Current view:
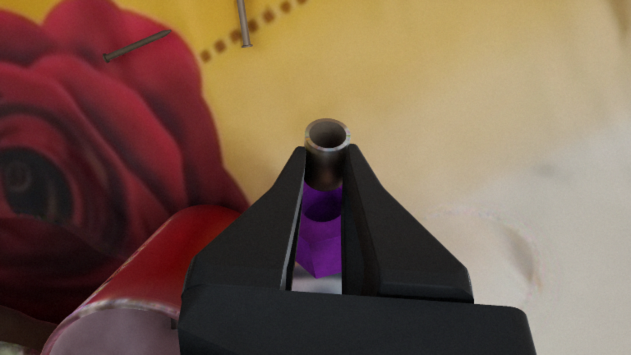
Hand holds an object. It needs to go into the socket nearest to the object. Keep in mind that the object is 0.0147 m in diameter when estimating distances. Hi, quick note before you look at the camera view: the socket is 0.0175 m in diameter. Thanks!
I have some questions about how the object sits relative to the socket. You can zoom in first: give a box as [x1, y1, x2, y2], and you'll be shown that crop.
[260, 110, 410, 260]
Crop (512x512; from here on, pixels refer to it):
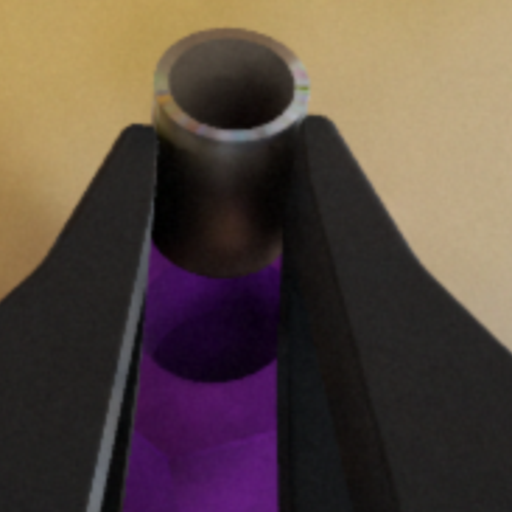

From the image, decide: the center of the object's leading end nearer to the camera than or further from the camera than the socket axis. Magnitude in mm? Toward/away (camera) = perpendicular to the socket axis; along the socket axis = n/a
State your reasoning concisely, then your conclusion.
Leading end at (219, 221), socket at (216, 315)
Gap along the axis ≈ 16.5 mm
Pushed straight in, it lands at (233, 317)
Its miss has a component of 4.9 px nearer to the camera
Scale that way ≈ 7.47 px/mm
Offset = 4.9 / 7.47 = 0.7 mm
Final answer: Nearer, 0.7 mm

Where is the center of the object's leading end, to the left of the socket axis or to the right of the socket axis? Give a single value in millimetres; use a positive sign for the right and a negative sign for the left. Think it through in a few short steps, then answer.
Leading end at (219, 221), socket at (216, 315)
Gap along the axis ≈ 16.5 mm
Pushed straight in, it lands at (233, 317)
Its miss has a component of 15.6 px to the right
Scale that way ≈ 9.24 px/mm
Offset = 15.6 / 9.24 = 1.7 mm
Final answer: 1.7

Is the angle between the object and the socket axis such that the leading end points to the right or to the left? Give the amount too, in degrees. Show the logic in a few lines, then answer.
Leading end at (219, 221)
10 mm back along its center line: (225, 155)
If it were straight, that would be at (209, 156)
The difference has a component of 15.5 px to the right
At about 10.25 px/mm, that's 15.5 / 10.25 = 1.5 mm
Its back end leans asin(1.5 / 10) = 9° that way, so its leading end points to the left
Final answer: Left, 9°
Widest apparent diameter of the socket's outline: 163 px
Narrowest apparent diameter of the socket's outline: 131 px
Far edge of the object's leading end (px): (210, 167)
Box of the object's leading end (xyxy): [146, 167, 291, 278]
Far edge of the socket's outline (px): (207, 251)
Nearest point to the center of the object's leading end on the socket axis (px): (202, 219)
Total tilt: 9°
